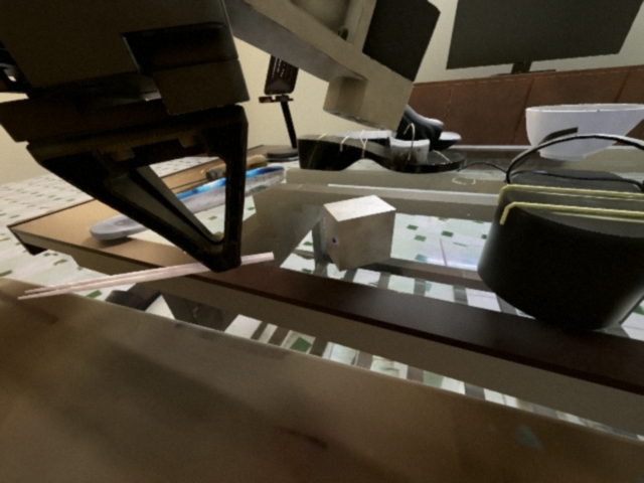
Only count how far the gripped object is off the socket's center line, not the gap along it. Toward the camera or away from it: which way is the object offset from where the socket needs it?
Away
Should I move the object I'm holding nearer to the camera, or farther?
I should move it nearer.
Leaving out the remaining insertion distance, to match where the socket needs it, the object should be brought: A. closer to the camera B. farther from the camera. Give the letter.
A
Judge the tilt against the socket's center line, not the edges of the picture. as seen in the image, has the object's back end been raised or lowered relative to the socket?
it's been raised.
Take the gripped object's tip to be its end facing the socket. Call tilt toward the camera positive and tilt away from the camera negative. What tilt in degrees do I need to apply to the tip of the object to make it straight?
+3°
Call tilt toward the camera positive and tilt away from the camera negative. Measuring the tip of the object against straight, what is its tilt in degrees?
-3°
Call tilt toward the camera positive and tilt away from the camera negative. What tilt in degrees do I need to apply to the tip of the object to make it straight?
+3°
